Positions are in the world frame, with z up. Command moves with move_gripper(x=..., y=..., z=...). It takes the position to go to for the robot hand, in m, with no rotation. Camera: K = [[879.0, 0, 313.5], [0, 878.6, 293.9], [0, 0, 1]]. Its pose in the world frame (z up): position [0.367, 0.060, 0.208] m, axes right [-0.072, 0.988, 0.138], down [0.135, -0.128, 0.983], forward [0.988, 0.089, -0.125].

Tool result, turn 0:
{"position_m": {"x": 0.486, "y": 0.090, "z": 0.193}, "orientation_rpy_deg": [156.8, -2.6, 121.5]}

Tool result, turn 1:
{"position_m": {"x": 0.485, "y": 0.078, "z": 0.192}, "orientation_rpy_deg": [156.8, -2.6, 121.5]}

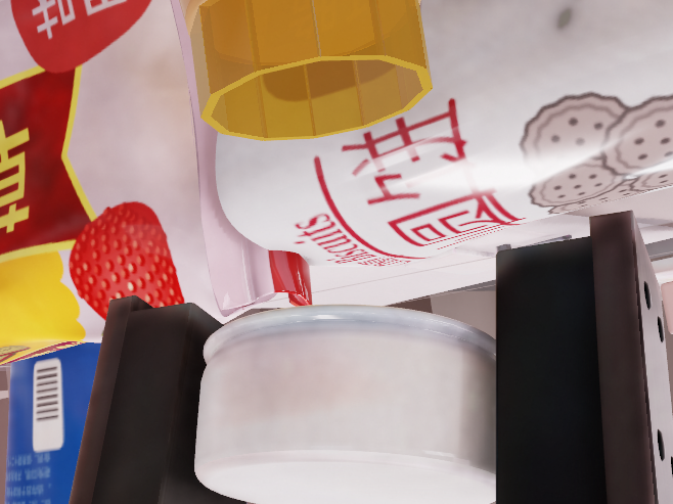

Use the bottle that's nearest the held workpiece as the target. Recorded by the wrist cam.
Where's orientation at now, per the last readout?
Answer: [156.8, -2.6, 121.5]
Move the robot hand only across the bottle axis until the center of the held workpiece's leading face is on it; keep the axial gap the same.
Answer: move_gripper(x=0.491, y=0.079, z=0.192)
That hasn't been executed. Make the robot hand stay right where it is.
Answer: move_gripper(x=0.485, y=0.078, z=0.192)
